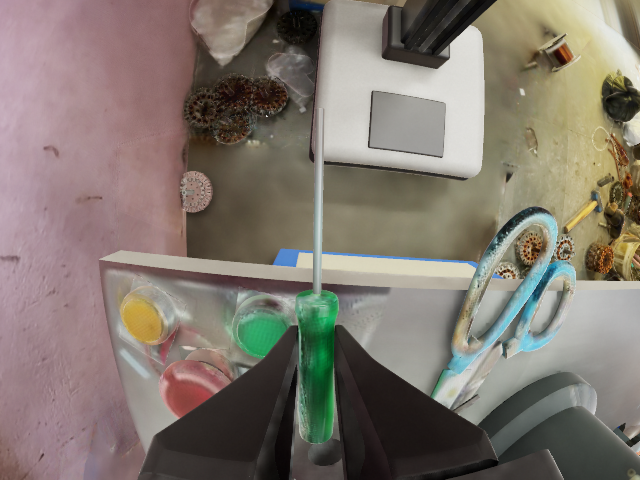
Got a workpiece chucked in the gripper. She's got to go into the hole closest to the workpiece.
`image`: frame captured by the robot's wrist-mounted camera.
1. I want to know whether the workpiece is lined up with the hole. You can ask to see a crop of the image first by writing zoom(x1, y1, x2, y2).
zoom(230, 300, 410, 480)
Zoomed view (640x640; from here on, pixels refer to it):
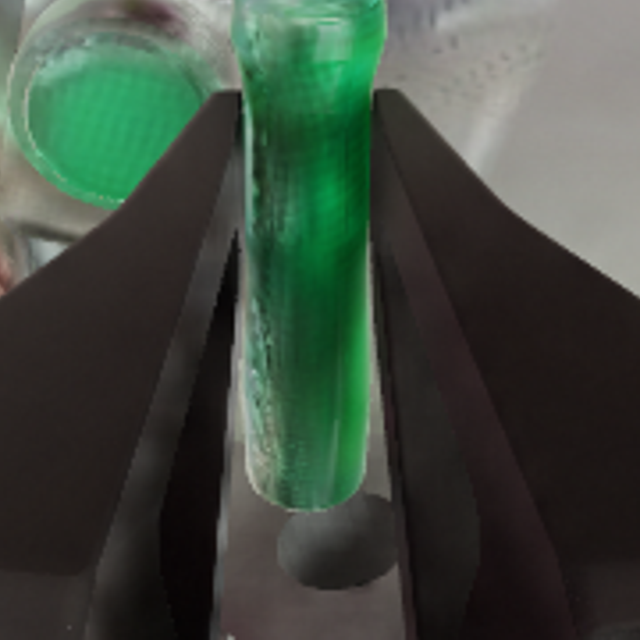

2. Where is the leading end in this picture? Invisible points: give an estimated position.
[306, 488]

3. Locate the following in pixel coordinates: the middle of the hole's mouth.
[343, 539]

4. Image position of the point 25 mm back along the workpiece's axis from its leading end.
[306, 353]

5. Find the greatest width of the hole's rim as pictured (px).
134

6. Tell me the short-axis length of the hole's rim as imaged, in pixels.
96

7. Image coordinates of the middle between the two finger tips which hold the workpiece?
[306, 133]

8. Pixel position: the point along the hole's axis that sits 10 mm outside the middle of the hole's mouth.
[327, 496]

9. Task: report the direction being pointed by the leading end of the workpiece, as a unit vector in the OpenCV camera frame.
[-0.01, 0.98, 0.19]

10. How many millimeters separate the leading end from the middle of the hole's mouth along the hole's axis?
12 mm

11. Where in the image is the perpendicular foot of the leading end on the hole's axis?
[324, 486]

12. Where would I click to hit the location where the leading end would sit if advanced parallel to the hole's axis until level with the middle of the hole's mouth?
[325, 541]

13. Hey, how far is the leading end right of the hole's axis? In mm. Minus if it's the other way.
-2

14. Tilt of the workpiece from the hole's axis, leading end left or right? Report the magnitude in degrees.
13 degrees left

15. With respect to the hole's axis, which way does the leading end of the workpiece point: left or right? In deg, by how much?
13 degrees left
